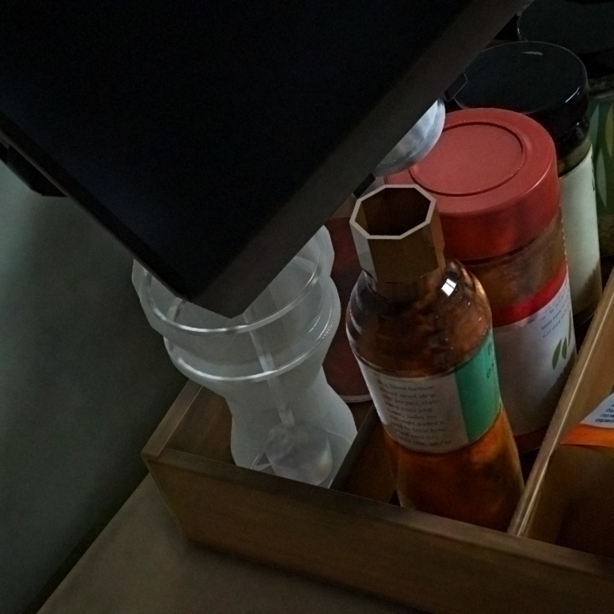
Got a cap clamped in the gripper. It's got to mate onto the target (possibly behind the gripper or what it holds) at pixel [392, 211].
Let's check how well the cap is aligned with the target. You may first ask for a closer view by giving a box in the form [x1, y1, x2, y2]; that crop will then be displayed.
[220, 0, 520, 300]
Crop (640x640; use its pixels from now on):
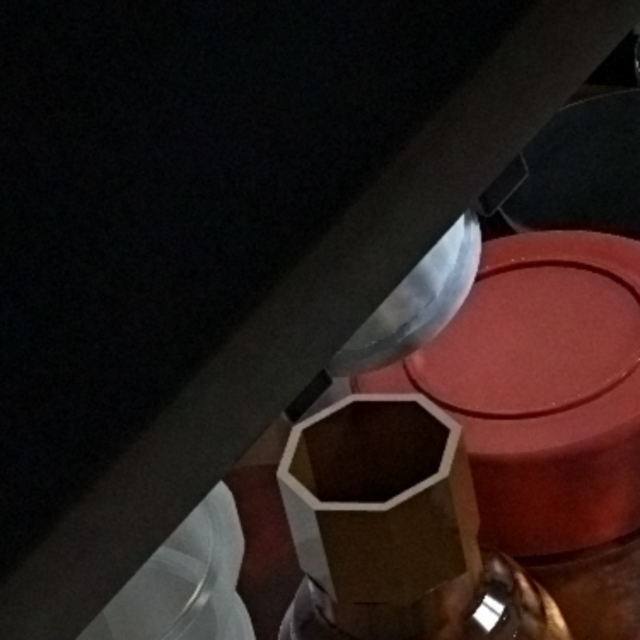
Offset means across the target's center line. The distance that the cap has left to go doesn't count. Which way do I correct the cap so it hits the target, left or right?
left
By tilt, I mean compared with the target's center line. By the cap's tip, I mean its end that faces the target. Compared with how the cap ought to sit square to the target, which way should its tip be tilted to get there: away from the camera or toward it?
Toward it
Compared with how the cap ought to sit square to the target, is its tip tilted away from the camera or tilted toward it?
Away from the camera
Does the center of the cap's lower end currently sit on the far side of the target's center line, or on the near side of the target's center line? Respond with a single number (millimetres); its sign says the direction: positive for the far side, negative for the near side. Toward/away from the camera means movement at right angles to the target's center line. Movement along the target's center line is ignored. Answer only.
-4
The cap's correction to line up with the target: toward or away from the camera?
Away
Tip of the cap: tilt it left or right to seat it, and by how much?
Left by 14°
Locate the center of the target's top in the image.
x=369, y=450
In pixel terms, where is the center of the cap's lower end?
x=363, y=270
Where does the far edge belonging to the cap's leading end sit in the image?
x=334, y=181
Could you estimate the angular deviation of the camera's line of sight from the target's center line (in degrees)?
51°
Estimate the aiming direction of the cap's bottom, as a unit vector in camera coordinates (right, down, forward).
[0.42, 0.42, 0.80]
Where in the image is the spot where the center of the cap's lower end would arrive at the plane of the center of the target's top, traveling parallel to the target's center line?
x=404, y=461
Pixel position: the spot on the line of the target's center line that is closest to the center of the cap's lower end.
x=326, y=261
